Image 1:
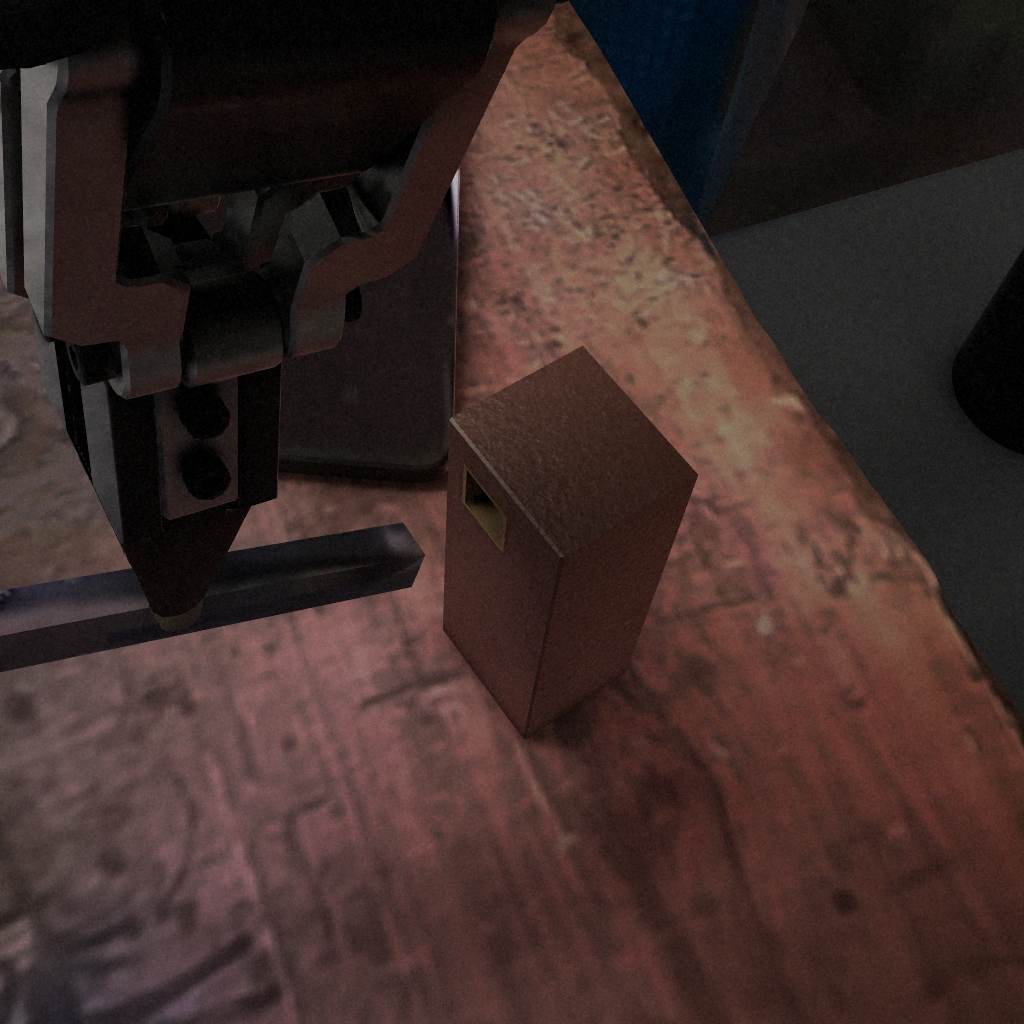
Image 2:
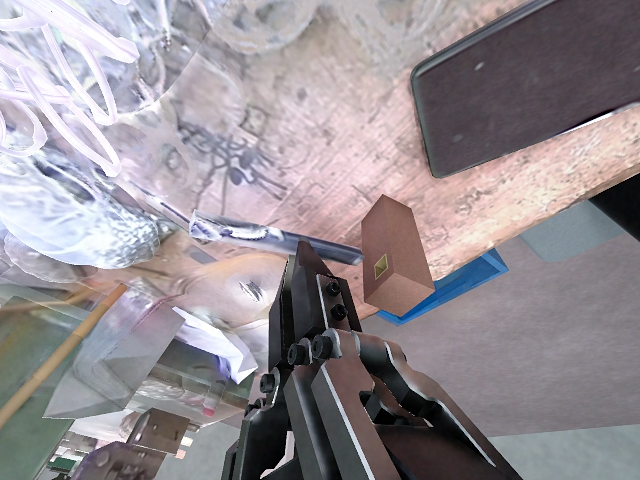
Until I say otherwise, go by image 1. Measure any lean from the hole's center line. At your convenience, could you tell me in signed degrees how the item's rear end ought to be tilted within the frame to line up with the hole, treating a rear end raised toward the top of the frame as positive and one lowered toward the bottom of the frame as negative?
-17°

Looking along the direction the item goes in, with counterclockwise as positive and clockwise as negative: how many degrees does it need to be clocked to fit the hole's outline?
-7°

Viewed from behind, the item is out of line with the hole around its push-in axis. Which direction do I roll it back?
Clockwise

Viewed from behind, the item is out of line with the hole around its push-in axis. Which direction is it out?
Counterclockwise

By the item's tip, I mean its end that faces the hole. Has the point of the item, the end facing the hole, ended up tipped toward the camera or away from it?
Away from it
